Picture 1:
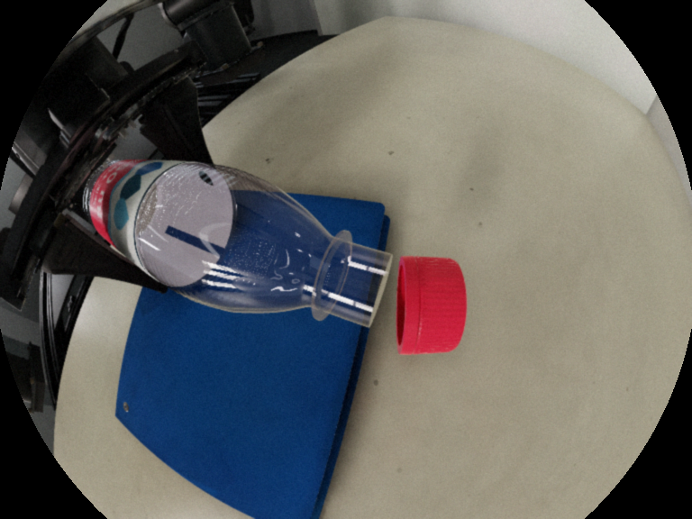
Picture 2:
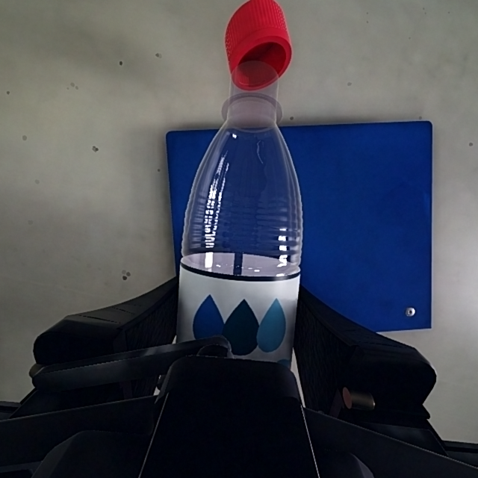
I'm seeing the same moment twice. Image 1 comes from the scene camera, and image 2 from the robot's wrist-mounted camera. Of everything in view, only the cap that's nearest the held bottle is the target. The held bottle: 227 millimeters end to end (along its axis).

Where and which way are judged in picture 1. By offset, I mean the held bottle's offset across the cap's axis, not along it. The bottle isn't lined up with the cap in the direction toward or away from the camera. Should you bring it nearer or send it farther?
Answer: Nearer
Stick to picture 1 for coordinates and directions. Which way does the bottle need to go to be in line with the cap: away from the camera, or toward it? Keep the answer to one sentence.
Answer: It needs to go toward the camera.
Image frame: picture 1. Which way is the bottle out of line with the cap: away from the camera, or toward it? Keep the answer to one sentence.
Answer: It is out of line away from the camera.
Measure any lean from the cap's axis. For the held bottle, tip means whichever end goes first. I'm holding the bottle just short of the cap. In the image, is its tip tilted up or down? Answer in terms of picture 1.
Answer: Down
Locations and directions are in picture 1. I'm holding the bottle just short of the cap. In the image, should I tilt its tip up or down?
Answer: Up
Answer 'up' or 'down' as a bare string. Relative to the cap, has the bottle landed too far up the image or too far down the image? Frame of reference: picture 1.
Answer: up
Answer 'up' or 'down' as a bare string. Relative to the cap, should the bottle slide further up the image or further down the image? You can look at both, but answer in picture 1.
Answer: down
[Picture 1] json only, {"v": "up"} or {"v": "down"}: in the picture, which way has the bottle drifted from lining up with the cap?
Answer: {"v": "up"}
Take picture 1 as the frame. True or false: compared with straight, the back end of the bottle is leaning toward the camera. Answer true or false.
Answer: false
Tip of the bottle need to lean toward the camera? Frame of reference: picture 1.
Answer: No
